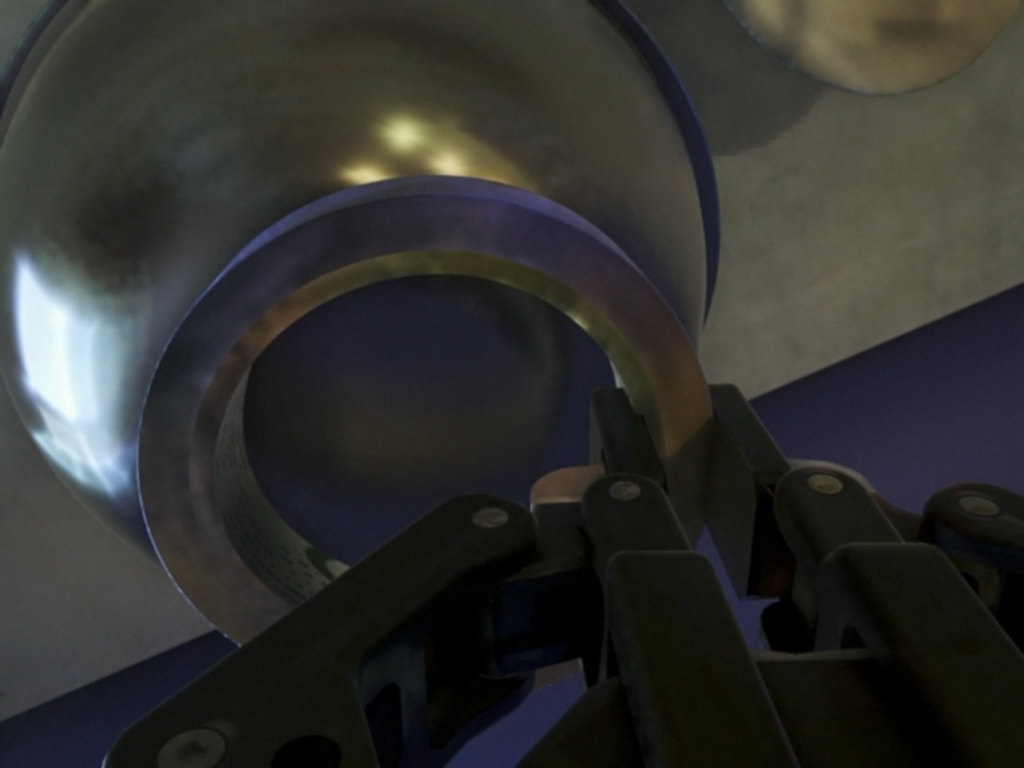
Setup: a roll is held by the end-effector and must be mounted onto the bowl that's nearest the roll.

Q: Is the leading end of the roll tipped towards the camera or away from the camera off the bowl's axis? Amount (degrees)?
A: 13 deg away
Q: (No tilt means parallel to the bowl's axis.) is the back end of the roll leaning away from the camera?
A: no
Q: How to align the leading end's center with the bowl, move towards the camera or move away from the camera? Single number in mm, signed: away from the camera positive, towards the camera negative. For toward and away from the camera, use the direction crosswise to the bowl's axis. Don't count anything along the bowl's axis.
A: +16
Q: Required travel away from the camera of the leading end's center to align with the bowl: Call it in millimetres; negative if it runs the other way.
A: +16
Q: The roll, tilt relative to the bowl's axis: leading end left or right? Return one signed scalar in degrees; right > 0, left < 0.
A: +5
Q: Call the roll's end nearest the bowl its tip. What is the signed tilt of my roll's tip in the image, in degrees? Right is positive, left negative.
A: 5°
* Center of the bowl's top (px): (355, 458)
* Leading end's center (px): (433, 427)
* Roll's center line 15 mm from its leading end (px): (429, 461)
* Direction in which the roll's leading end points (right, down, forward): [-0.03, -0.36, 0.93]
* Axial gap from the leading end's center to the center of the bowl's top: 11 mm
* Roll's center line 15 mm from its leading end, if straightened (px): (436, 477)
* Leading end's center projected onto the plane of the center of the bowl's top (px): (431, 394)
